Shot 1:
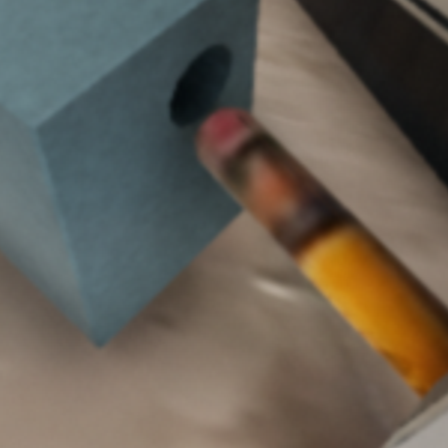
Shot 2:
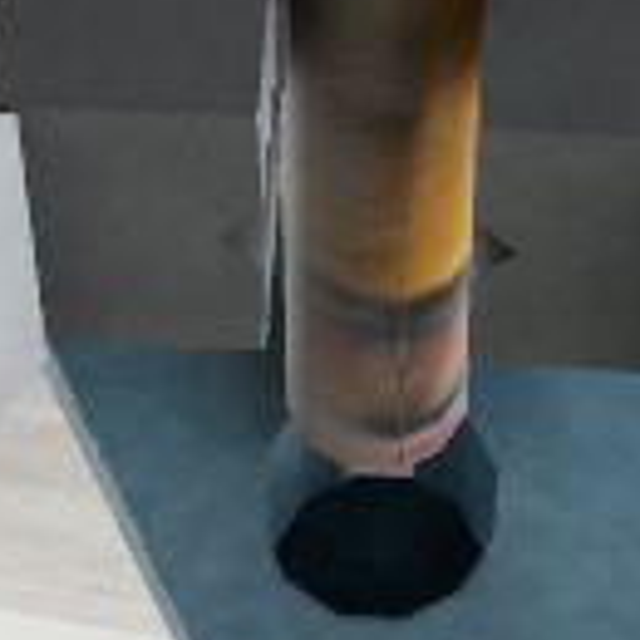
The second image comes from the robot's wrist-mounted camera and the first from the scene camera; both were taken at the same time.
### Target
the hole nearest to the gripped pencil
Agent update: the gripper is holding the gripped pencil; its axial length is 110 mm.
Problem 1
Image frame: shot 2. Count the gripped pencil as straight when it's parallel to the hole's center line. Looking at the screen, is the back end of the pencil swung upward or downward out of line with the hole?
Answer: upward
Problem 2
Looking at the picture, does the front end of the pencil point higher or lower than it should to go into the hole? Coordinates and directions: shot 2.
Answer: lower
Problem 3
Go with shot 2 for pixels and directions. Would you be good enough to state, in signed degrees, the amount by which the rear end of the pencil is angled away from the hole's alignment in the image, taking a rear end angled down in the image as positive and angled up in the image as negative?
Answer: -14°
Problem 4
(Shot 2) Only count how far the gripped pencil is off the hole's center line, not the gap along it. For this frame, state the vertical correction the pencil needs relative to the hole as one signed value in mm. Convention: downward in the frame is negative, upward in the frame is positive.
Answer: -3.6 mm
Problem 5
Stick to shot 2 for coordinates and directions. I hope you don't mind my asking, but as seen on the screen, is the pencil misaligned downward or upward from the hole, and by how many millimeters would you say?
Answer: Upward, 3.6 mm
